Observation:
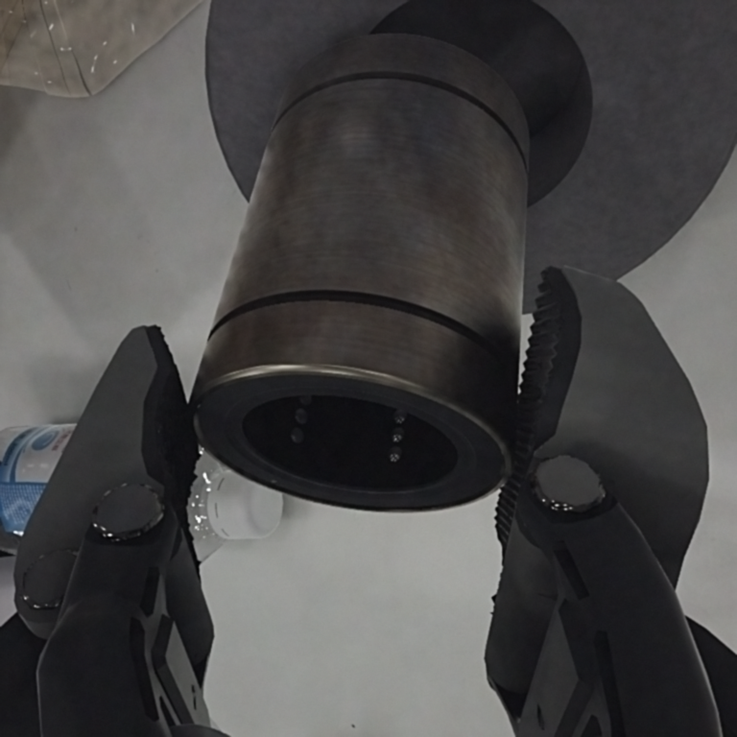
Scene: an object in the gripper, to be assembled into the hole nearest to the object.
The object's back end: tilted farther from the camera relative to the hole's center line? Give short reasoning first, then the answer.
If it were straight, the object would be seen about 28° from end-on
It's seen about 43° from end-on
Its back end leans 43 - 28 = 15° farther from the camera, so its leading end points closer to the camera
Answer: yes

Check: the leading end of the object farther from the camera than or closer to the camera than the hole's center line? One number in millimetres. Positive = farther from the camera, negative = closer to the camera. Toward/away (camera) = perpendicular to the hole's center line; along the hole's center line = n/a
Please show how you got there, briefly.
Leading end at [401, 145], hole at [464, 118]
Gap along the axis ≈ 12.5 mm
Pushed straight in, it lands at [407, 117]
Its miss has a component of 8.3 px farther from the camera
Scale that way ≈ 4.41 px/mm
Offset = 8.3 / 4.41 = 1.9 mm
Answer: 1.9

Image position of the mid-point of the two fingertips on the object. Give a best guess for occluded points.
[350, 340]

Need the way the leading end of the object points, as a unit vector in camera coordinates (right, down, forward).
[0.14, -0.85, 0.50]

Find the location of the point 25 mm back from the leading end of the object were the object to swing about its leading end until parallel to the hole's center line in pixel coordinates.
[385, 211]

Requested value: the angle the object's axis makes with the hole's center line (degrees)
15
